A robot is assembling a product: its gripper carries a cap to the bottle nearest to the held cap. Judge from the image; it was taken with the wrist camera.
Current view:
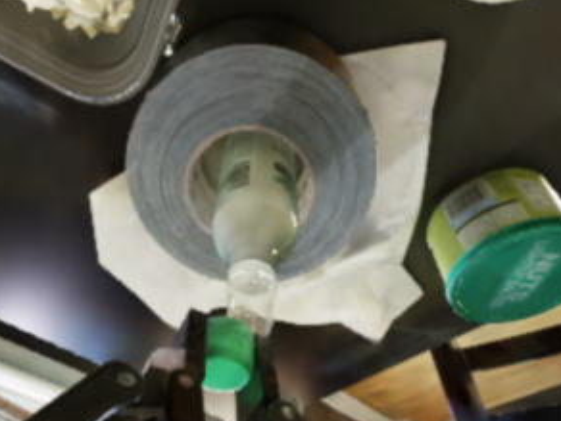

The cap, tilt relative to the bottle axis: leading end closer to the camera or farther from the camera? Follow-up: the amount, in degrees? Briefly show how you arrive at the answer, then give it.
Leading end at (224, 335)
20 mm back along its center line: (220, 374)
If it were straight, that would be at (220, 374)
The difference has a component of 0.0 px closer to the camera
At about 1.41 px/mm, that's 0.0 / 1.41 = 0.0 mm
Its back end leans asin(0.0 / 20) = 0° that way
Answer: 0°
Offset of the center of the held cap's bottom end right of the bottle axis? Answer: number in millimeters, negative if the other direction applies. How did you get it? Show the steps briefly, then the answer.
Leading end at (224, 335), bottle at (248, 325)
Gap along the axis ≈ 4.5 mm
Pushed straight on, it lands at (225, 327)
Its miss has a component of 23.4 px left
Scale that way ≈ 2.3 px/mm
Offset = 23.4 / 2.3 = 10.2 mm
Answer: -10.2
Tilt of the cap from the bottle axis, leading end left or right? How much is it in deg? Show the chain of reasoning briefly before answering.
Leading end at (224, 335)
20 mm back along its center line: (220, 374)
If it were straight, that would be at (220, 374)
The difference has a component of 0.1 px left
At about 2.51 px/mm, that's 0.1 / 2.51 = 0.0 mm
Its back end leans asin(0.0 / 20) = 0° that way
Answer: 0°
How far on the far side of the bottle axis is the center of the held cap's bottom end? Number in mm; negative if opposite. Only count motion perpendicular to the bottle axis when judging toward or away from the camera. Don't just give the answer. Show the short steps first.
Leading end at (224, 335), bottle at (248, 325)
Gap along the axis ≈ 4.5 mm
Pushed straight on, it lands at (225, 327)
Its miss has a component of 4.9 px farther from the camera
Scale that way ≈ 1.51 px/mm
Offset = 4.9 / 1.51 = 3.2 mm
Answer: 3.2
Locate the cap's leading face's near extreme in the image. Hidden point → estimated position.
(225, 316)
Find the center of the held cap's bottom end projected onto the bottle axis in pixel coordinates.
(248, 333)
